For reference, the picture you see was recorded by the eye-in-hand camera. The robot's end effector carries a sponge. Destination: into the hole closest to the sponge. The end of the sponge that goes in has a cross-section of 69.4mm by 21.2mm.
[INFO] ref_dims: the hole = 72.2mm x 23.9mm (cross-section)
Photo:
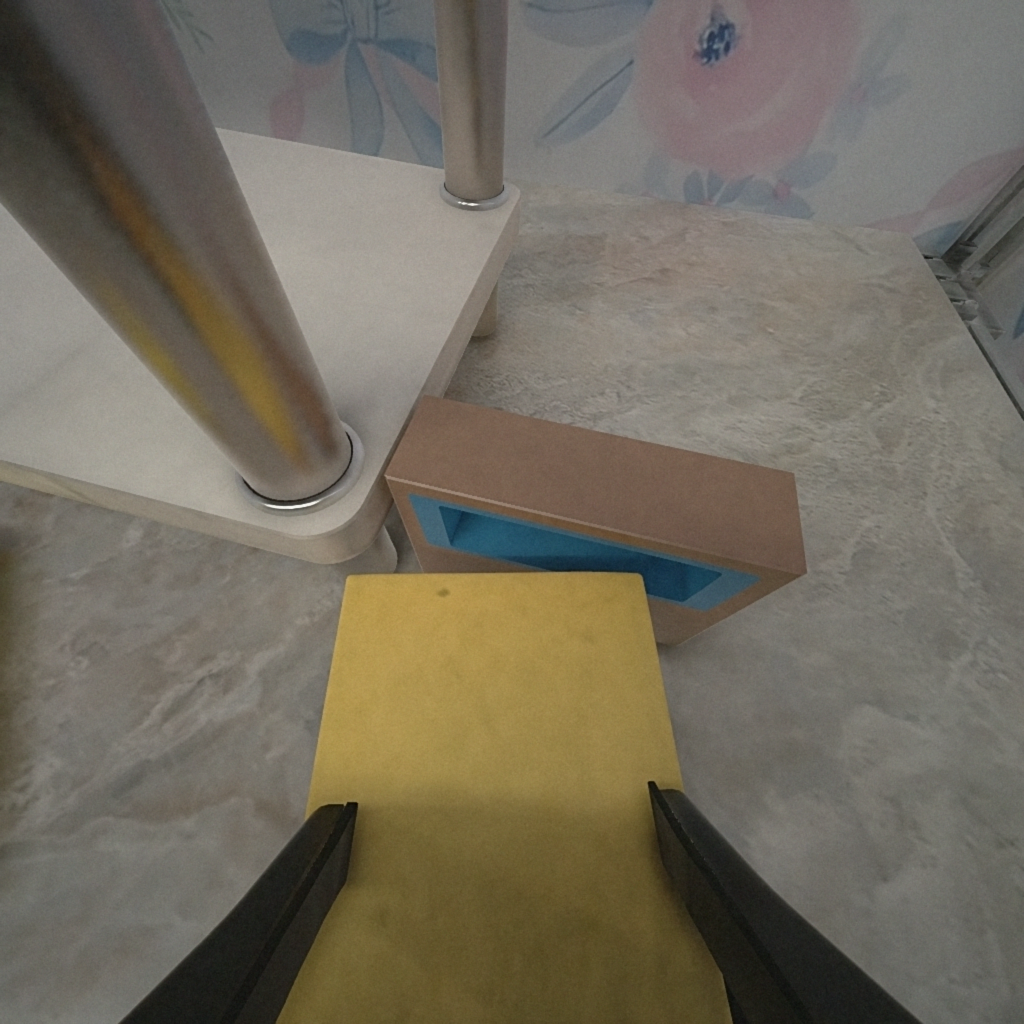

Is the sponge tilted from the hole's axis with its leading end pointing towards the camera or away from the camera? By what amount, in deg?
Away, 1 degree
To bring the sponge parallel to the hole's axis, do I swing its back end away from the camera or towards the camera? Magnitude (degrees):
Away, 1 degree
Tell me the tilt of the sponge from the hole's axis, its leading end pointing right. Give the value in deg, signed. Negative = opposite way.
-16
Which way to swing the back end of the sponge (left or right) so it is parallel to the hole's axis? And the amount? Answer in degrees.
Left, 16 degrees
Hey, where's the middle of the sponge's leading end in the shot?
(496, 586)
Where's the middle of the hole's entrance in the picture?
(569, 557)
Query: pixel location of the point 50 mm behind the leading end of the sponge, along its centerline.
(500, 833)
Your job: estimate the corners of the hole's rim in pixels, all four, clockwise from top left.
(438, 505), (725, 572), (684, 603), (447, 545)
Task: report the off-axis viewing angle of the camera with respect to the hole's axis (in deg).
65 degrees
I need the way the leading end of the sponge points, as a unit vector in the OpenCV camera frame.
[-0.03, -0.86, 0.51]
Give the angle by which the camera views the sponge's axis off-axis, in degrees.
70 degrees
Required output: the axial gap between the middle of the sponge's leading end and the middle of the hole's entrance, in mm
13.8 mm
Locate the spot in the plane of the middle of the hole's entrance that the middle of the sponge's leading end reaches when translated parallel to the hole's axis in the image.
(509, 539)
